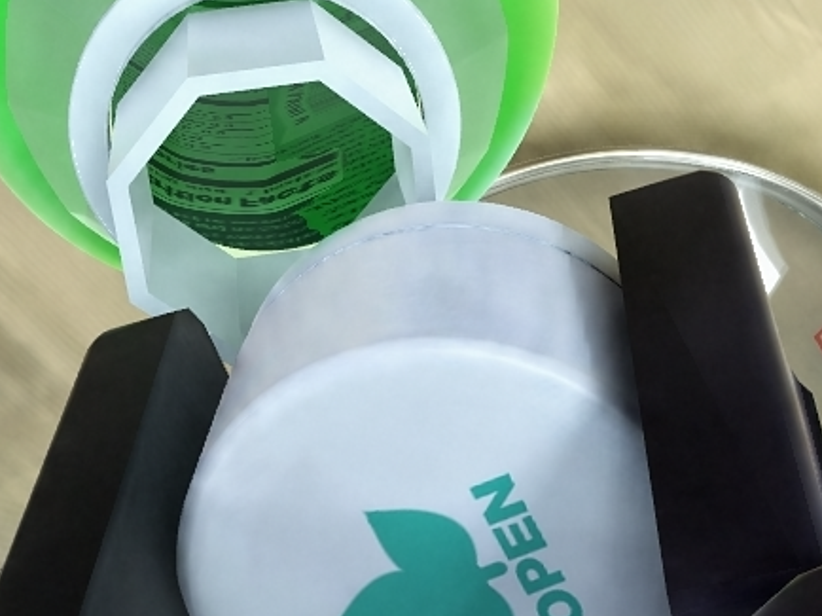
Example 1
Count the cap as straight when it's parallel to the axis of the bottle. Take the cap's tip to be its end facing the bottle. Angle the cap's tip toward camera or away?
toward
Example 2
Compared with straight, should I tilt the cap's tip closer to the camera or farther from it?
Closer to the camera.
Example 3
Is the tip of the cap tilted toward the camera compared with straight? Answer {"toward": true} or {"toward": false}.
{"toward": false}
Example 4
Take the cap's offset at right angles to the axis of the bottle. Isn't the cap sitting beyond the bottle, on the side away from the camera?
Yes
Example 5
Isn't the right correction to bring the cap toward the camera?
Yes
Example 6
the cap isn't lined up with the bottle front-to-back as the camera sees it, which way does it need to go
forward, toward the camera
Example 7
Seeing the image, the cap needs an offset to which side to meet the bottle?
The left
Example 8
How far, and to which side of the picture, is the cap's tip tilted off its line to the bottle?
11° to the right
